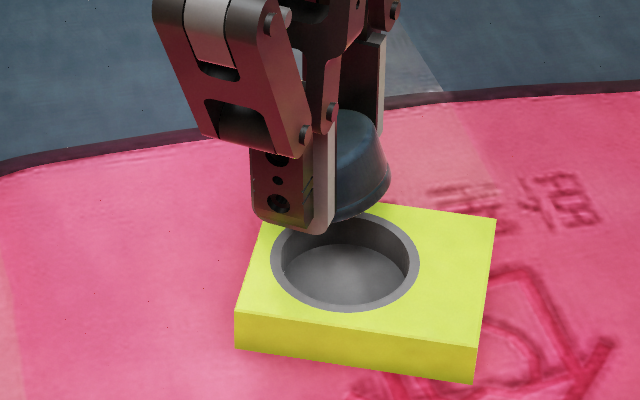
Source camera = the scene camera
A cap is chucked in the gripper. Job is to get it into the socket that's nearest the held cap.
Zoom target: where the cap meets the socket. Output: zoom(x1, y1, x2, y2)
zoom(200, 90, 490, 380)
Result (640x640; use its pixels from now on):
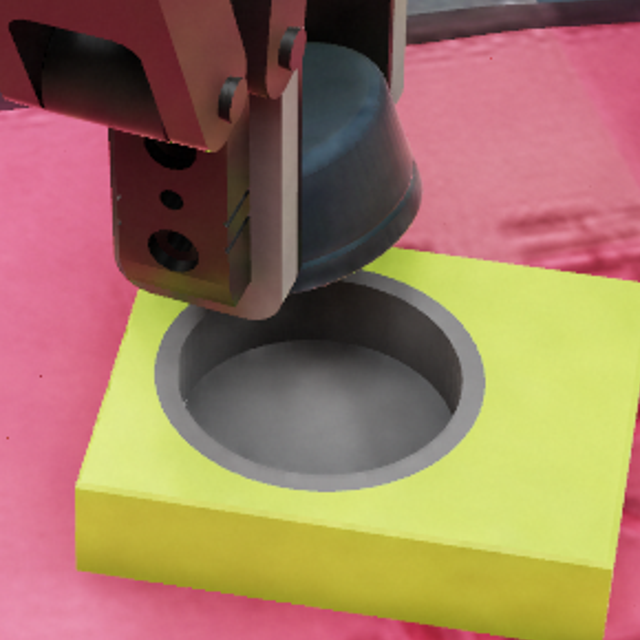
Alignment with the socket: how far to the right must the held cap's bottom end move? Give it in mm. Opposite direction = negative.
3.1
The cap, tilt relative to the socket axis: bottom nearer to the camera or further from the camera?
nearer
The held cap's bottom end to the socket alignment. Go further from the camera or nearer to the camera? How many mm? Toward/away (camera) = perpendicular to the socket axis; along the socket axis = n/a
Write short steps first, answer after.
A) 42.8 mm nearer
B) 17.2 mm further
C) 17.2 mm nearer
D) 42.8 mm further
Bottom at (302, 220), socket at (319, 374)
Gap along the axis ≈ 10.3 mm
Pushed straight in, it lands at (300, 281)
Its miss has a component of 91.5 px further from the camera
Scale that way ≈ 5.33 px/mm
Offset = 91.5 / 5.33 = 17.2 mm
Final answer: C
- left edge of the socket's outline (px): (177, 366)
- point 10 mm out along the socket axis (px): (323, 314)
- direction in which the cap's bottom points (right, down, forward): [0.28, 0.79, 0.55]
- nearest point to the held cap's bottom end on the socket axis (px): (323, 312)
